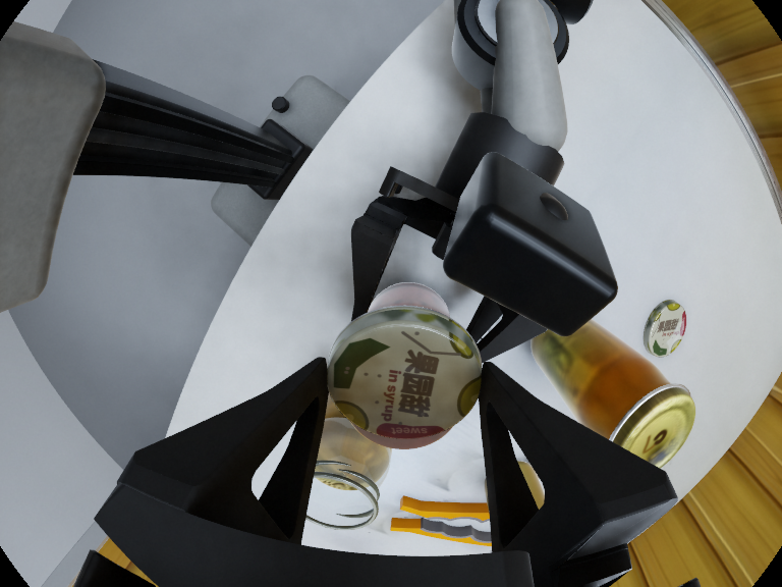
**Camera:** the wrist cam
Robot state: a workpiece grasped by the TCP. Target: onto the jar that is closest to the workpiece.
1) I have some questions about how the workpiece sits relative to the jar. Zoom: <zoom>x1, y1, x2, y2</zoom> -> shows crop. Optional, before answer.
<zoom>160, 230, 490, 560</zoom>
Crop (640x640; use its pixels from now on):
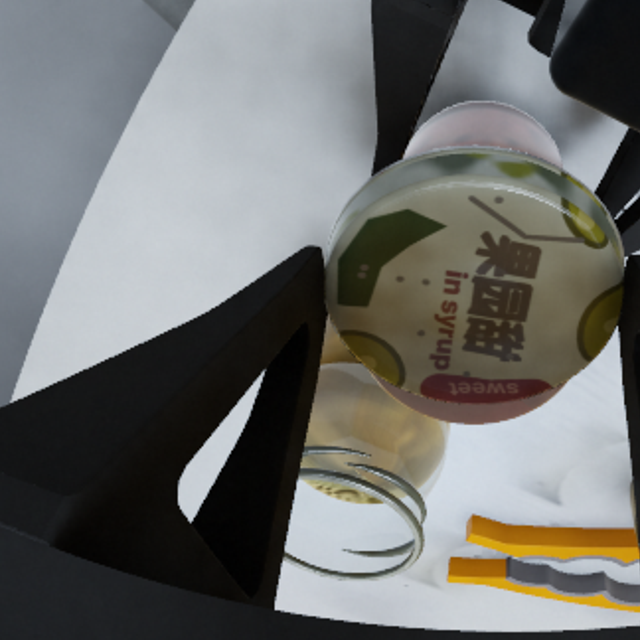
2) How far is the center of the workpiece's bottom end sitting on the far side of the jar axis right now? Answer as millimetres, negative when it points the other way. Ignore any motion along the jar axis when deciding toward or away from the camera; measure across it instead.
-23.2
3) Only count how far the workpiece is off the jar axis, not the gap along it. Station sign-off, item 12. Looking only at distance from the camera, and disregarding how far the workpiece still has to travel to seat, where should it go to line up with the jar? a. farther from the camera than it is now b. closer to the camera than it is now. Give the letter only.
a
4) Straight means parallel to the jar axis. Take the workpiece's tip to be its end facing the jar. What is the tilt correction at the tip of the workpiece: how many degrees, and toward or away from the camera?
9° away from the camera
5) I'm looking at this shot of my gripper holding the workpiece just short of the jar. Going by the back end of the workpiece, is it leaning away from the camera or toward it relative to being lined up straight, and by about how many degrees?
Away from the camera, 9°
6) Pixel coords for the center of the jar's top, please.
(469, 348)
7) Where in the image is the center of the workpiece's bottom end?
(474, 277)
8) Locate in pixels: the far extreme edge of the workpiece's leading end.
(466, 378)
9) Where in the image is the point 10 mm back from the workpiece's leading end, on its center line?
(472, 310)
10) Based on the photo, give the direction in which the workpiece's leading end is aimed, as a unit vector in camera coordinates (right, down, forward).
[0.06, -0.40, 0.91]
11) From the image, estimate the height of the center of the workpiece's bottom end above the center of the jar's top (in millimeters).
8.4 mm
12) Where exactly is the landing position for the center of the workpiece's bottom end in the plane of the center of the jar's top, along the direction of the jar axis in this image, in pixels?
(475, 258)
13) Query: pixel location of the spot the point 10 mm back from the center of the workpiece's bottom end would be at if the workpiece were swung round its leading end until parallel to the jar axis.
(472, 303)
